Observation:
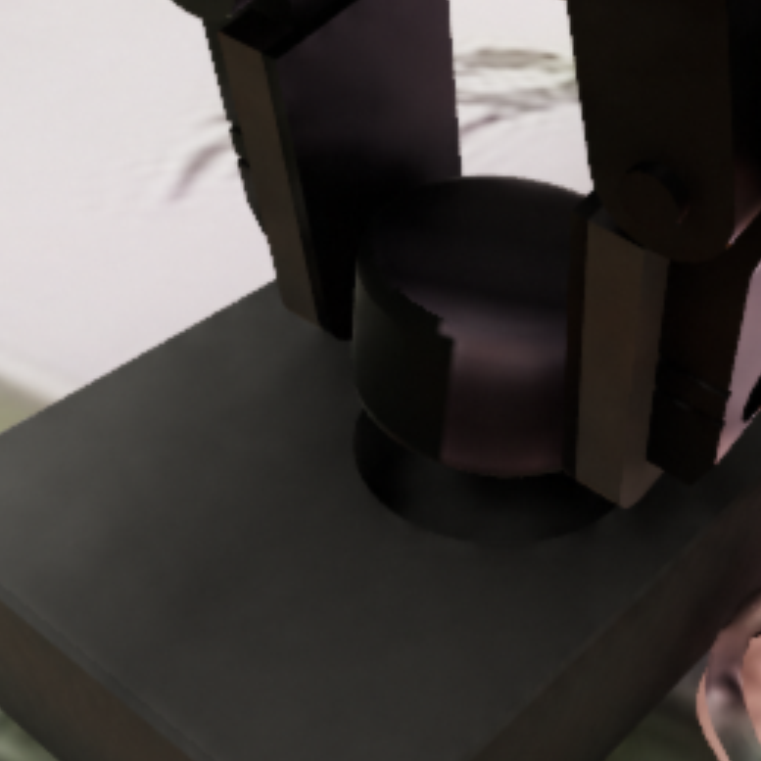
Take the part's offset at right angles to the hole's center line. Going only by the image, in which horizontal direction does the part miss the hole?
Leftward
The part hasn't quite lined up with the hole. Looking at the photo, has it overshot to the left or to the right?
It has overshot to the left.
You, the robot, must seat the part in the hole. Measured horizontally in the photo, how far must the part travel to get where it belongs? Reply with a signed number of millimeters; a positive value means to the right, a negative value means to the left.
+0.6 mm
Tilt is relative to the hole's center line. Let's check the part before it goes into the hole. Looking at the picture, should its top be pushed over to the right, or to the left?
Left
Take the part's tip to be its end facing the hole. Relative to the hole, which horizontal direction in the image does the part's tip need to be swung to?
Right
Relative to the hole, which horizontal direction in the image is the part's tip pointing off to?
Left
